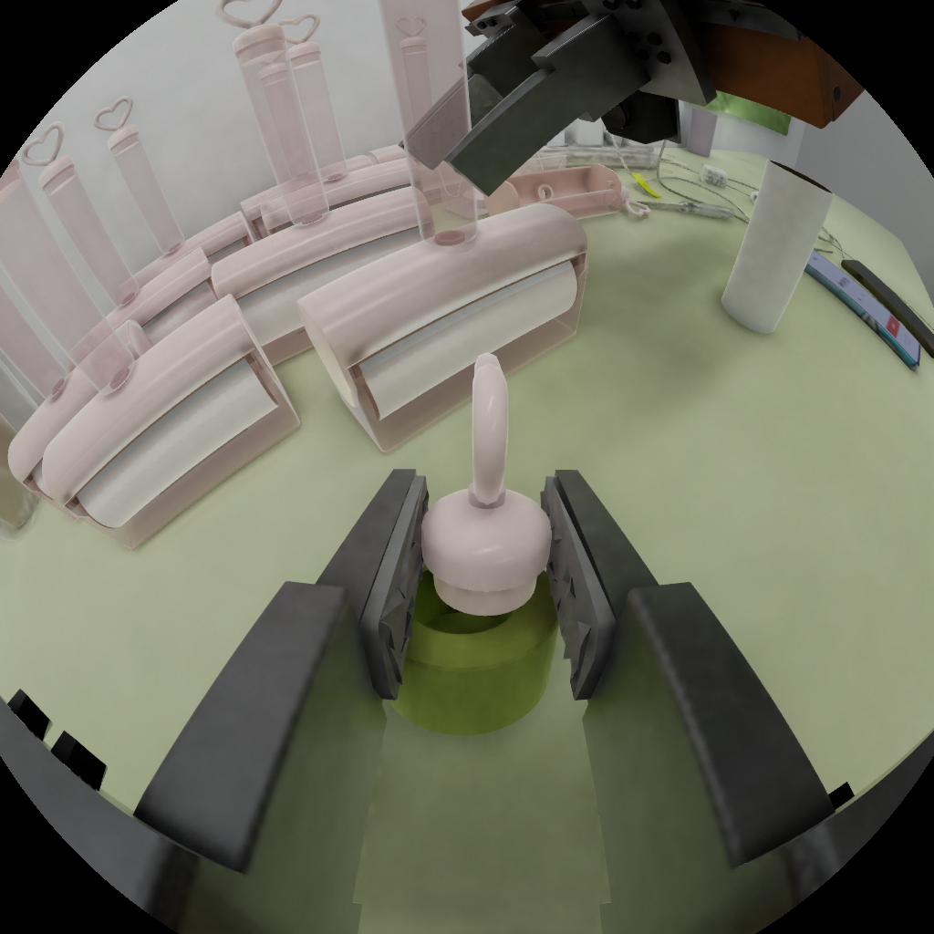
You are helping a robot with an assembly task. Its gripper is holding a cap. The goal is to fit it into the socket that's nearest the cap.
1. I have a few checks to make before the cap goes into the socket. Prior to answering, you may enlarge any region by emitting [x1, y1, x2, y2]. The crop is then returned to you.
[280, 280, 800, 800]
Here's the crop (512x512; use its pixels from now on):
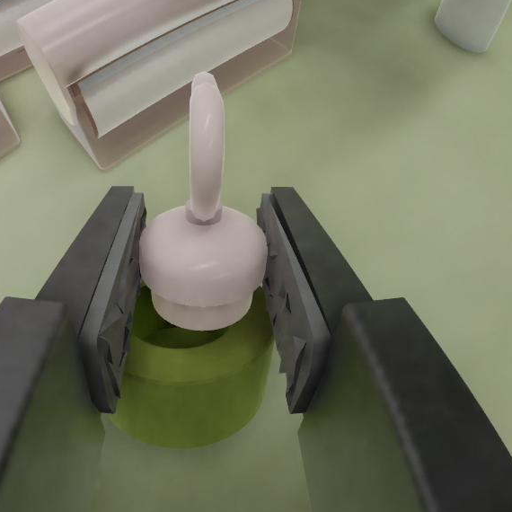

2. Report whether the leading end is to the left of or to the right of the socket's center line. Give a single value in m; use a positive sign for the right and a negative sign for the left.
0.0044

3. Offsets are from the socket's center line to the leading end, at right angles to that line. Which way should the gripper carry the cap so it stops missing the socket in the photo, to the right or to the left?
It should carry it to the left.

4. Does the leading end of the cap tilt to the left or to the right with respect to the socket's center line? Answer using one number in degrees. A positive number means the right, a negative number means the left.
0

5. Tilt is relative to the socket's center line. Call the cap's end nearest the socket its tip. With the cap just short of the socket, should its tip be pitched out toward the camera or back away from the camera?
Out toward the camera

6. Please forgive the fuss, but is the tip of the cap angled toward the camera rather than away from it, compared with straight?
No

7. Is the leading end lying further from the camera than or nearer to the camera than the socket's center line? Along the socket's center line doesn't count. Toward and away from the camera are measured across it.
nearer

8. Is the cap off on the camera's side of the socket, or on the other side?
the camera's side
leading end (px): (201, 295)
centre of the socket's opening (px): (179, 309)
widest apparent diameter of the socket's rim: 114 px
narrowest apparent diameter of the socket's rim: 70 px
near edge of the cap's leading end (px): (203, 330)
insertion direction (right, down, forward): [0.01, 0.94, 0.33]
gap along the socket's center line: 0.0057 m
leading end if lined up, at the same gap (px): (178, 286)
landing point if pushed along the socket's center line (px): (201, 318)
